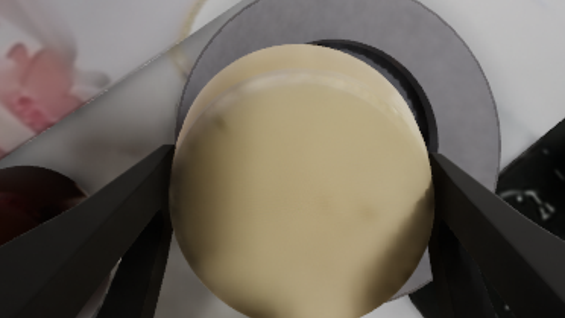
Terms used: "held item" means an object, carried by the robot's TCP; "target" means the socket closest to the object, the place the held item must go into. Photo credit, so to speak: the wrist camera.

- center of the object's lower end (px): (299, 165)
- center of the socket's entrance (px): (336, 138)
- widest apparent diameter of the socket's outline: 206 px
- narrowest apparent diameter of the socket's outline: 199 px
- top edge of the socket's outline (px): (334, 37)
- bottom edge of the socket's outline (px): (337, 243)
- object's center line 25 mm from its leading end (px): (299, 200)
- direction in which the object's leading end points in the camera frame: [0.04, -0.05, 1.00]
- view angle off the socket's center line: 6°

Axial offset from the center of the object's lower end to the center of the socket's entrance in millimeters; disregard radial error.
Can't tell exactly when looking along the axis: roughly 26 to 44 mm. A side view would help.
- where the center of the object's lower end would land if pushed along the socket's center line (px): (299, 151)
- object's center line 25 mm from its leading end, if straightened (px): (299, 182)

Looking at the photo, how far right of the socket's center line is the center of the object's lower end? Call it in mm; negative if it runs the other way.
-12.1

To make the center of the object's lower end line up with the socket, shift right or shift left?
right

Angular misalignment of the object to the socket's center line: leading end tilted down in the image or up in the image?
up

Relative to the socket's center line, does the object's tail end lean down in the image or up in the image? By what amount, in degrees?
down, 9°

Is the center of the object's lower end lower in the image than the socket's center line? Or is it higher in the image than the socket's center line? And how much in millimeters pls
lower, 4.2 mm

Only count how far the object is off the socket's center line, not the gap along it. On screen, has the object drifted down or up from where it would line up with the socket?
Down
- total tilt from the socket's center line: 9°
